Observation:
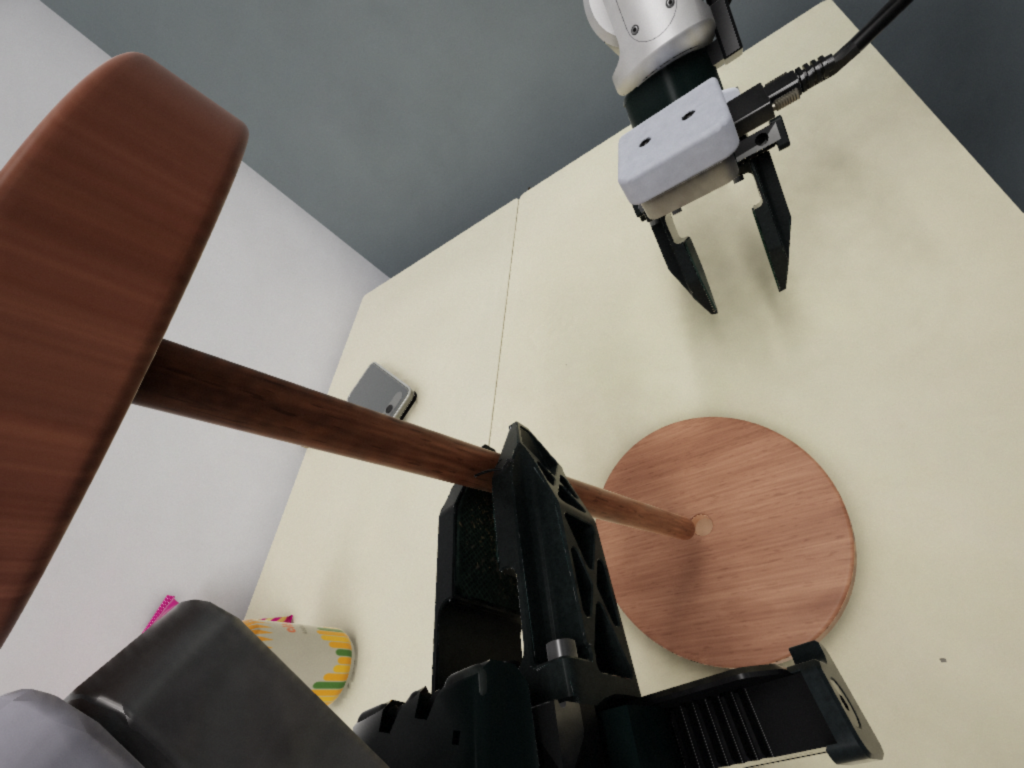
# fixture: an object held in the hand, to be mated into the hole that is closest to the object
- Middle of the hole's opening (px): (701, 524)
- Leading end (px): (684, 528)
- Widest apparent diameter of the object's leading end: 24 px
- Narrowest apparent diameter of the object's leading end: 21 px
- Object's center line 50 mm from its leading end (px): (641, 516)
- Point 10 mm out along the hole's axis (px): (695, 520)
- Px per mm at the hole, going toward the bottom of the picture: 1.7
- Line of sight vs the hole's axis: 21°
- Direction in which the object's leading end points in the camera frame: [0.66, 0.34, 0.67]
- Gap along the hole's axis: 35.7 mm
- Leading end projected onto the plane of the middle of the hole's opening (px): (704, 543)

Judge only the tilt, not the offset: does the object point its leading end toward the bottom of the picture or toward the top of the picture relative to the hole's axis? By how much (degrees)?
Up, 7°

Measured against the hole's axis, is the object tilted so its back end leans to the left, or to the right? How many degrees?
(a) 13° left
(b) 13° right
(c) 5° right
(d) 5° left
d

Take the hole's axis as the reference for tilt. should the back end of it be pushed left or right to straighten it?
right

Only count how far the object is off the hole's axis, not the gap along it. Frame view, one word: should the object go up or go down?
up
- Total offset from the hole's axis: 11.0 mm
